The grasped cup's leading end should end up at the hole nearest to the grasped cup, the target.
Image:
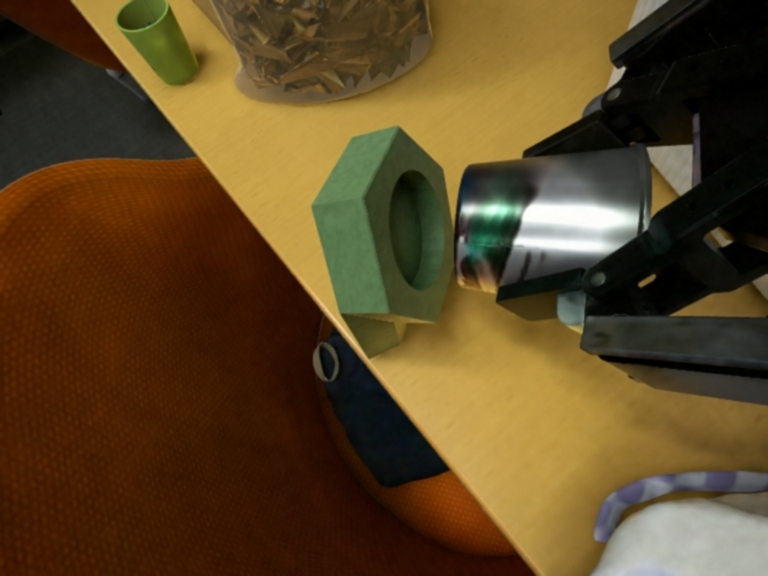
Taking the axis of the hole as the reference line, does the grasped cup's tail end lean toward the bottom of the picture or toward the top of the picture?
down
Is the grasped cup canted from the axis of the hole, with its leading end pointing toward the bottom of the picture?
no
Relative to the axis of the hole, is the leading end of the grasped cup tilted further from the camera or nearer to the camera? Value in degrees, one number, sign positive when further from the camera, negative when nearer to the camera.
-13
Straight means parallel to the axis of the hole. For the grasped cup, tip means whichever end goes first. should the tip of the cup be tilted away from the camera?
yes
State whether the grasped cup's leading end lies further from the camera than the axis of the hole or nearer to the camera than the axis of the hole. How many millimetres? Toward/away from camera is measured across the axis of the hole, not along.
nearer, 0.2 mm
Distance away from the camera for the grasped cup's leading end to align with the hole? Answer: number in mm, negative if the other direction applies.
0.2
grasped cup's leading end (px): (462, 226)
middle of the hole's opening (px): (419, 230)
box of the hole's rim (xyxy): [389, 169, 444, 290]
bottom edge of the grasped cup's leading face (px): (459, 285)
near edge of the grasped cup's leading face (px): (453, 230)
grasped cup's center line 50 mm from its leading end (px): (586, 231)
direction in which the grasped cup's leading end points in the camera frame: [-0.95, -0.09, 0.30]
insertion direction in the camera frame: [-0.85, 0.03, 0.52]
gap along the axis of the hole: 21.3 mm
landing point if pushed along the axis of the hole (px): (419, 231)
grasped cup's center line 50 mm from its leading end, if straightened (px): (587, 213)
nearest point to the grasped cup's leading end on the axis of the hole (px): (462, 226)
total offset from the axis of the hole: 0.4 mm
